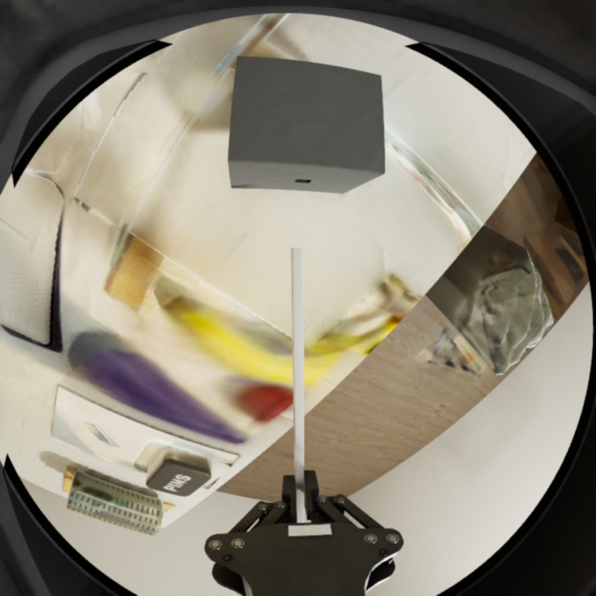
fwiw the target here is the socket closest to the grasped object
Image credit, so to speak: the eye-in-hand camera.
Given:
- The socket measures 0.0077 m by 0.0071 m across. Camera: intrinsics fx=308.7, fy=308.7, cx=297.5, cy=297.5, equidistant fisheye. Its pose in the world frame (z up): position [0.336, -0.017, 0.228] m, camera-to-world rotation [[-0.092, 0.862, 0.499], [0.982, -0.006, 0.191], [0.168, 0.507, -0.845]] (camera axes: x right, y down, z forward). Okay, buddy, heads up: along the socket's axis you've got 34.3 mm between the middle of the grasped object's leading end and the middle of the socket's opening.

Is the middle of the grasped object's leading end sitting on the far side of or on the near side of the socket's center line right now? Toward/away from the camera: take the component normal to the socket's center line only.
Near side

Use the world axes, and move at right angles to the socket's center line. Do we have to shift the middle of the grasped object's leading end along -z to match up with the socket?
Yes

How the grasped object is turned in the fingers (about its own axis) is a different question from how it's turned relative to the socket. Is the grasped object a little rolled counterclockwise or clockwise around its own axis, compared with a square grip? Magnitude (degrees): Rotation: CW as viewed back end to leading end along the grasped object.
Hard to tell from this view: somewhere between 40° clockwise and 2° counterclockwise. I'd look again from closer, or from another side.

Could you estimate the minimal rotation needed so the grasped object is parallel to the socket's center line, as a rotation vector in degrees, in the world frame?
[1, 0, -2]

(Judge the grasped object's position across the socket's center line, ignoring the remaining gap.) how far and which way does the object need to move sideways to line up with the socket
2.1 mm right

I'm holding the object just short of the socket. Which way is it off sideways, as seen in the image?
Left.

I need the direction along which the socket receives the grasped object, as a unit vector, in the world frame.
[-0.93, 0.00, -0.37]

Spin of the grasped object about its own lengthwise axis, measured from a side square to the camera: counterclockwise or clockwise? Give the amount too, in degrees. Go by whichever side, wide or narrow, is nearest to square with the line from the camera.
Can't tell exactly from this view: somewhere between 31° clockwise and 11° counterclockwise. A closer look or another angle would help.

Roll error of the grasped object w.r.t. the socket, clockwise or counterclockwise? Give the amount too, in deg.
Hard to tell from this view: somewhere between 14° clockwise and 27° counterclockwise. A closer look or another angle would help.

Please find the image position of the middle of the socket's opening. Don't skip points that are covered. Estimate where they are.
(302, 181)

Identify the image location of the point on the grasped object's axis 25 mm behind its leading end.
(297, 299)

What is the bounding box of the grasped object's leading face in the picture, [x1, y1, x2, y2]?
[290, 247, 303, 247]

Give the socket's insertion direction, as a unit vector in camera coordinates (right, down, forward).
[0.02, -0.99, -0.15]

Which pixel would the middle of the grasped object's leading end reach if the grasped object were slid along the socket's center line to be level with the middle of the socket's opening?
(298, 177)

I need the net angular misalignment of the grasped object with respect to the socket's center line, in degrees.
2°
